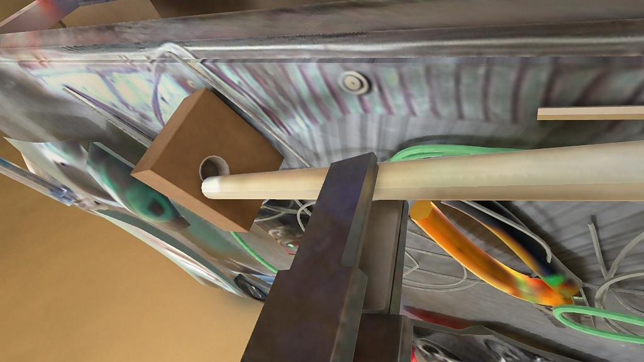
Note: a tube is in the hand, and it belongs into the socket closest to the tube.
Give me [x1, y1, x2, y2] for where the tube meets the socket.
[160, 140, 260, 240]
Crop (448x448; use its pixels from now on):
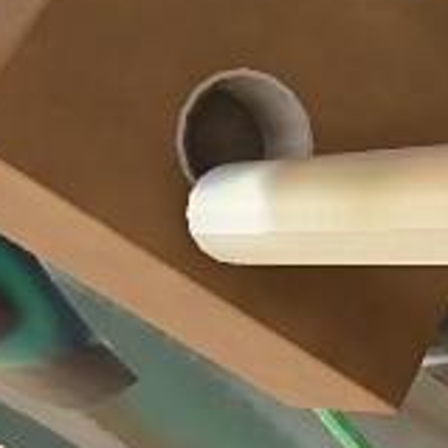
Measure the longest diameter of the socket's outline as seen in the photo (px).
137
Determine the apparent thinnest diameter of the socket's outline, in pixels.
123
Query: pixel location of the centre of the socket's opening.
(247, 142)
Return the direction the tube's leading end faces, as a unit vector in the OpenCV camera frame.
[-0.74, 0.03, 0.67]
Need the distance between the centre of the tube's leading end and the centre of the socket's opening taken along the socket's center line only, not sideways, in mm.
2.2
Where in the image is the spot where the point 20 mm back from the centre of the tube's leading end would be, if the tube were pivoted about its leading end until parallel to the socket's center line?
(303, 205)
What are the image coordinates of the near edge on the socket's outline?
(183, 150)
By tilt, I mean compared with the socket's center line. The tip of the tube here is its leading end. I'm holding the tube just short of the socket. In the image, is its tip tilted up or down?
Up
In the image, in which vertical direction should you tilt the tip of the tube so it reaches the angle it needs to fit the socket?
Down
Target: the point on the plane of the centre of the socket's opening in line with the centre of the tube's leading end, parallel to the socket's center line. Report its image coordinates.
(224, 214)
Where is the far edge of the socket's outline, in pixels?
(307, 135)
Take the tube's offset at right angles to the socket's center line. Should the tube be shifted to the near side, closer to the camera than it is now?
No
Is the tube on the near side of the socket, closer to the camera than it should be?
Yes
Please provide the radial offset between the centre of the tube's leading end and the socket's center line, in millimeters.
11.6
